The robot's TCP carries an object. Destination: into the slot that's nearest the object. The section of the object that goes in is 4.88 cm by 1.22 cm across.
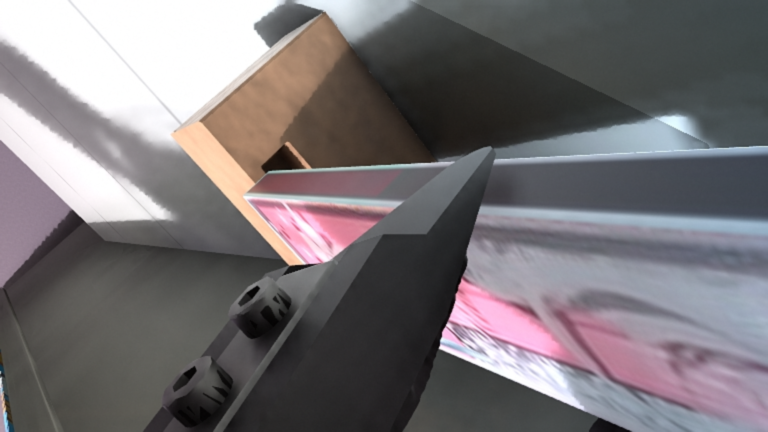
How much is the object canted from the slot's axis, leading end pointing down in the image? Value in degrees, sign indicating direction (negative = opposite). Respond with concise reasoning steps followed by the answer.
Leading end at (307, 241)
50 mm back along its center line: (378, 257)
If it were straight, that would be at (393, 245)
The difference has a component of 11.7 px down in the image
At about 4.08 px/mm, that's 11.7 / 4.08 = 2.9 mm
Its tail end leans asin(2.9 / 50) = 3° that way, so its leading end points up in the image
Answer: -3
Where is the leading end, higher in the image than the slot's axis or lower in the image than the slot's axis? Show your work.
Leading end at (307, 241), slot at (323, 211)
Gap along the axis ≈ 7.0 mm
Pushed straight in, it lands at (298, 241)
Its miss has a component of 29.3 px down in the image
Scale that way ≈ 3.1 px/mm
Offset = 29.3 / 3.1 = 9.5 mm
Answer: lower
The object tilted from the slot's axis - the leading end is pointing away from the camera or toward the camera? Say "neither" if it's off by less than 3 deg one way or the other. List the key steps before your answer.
If it were straight, the object would be seen about 25° from end-on
It's seen about 21° from end-on
Its tail end leans 25 - 21 = 4° toward the camera, so its leading end points away from the camera
Answer: away
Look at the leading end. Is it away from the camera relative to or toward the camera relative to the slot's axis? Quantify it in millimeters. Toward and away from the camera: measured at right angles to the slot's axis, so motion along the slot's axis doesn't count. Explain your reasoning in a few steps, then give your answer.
Leading end at (307, 241), slot at (323, 211)
Gap along the axis ≈ 7.0 mm
Pushed straight in, it lands at (298, 241)
Its miss has a component of 25.2 px toward the camera
Scale that way ≈ 2.82 px/mm
Offset = 25.2 / 2.82 = 8.9 mm
Answer: toward, 8.9 mm
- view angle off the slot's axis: 26 deg
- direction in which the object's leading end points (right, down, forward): [-0.45, -0.05, 0.89]
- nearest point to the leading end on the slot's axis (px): (333, 211)
